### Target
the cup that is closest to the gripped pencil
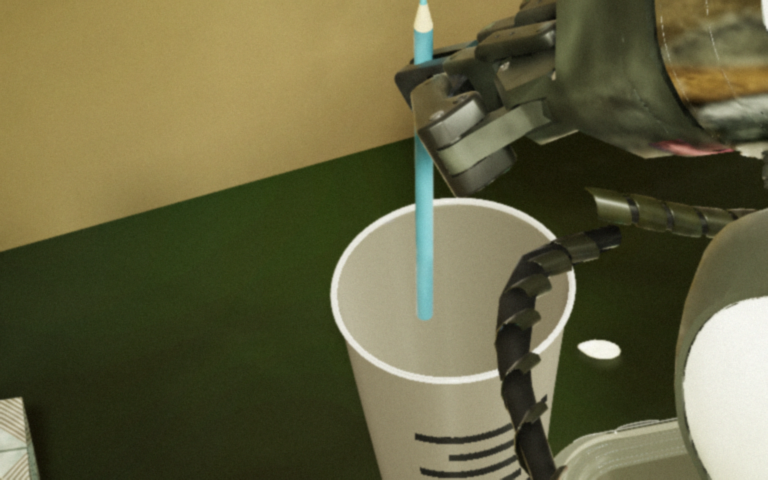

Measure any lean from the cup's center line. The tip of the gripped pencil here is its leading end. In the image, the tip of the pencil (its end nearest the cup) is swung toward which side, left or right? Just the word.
left
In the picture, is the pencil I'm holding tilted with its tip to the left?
Yes
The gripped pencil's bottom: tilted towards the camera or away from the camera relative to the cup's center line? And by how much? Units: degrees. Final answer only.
0.9° away
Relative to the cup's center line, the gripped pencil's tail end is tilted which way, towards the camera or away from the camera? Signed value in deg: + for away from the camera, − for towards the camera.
-0.9
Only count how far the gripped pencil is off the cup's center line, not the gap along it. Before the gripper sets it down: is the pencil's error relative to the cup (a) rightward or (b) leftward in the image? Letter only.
b
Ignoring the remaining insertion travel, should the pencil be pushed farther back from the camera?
Yes.
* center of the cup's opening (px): [452, 286]
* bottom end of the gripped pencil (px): [424, 315]
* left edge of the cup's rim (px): [335, 294]
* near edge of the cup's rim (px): [459, 377]
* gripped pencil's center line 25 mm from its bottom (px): [424, 274]
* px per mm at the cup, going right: 2.5
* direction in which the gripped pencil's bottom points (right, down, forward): [0.01, 0.66, 0.75]
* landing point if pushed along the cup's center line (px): [425, 319]
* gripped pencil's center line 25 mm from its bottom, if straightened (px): [421, 273]
